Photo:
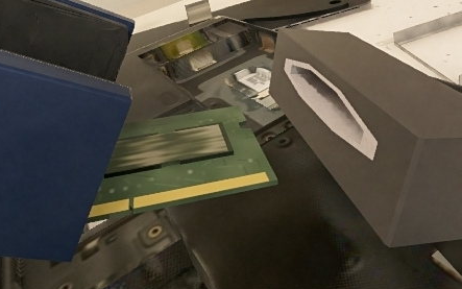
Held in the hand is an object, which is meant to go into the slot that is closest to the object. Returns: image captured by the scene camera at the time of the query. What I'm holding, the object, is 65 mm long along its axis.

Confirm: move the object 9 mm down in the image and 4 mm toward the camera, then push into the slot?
No. That move goes the wrong way. Tilt the object's tail end 9° up in the image and 6° toward the camera, pivoting on its leading end. Move the object 9 mm up in the image and 4 mm toward the camera. Then push it straight in.
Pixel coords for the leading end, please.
(255, 138)
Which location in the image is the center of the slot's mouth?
(320, 95)
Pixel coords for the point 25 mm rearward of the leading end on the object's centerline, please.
(128, 161)
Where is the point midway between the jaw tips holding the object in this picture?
(104, 114)
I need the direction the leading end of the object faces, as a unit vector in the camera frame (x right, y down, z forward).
[0.97, -0.14, 0.21]
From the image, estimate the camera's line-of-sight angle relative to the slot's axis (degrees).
63°
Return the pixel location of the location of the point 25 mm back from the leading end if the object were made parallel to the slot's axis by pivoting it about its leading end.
(126, 141)
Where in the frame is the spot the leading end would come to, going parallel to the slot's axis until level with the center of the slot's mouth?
(311, 137)
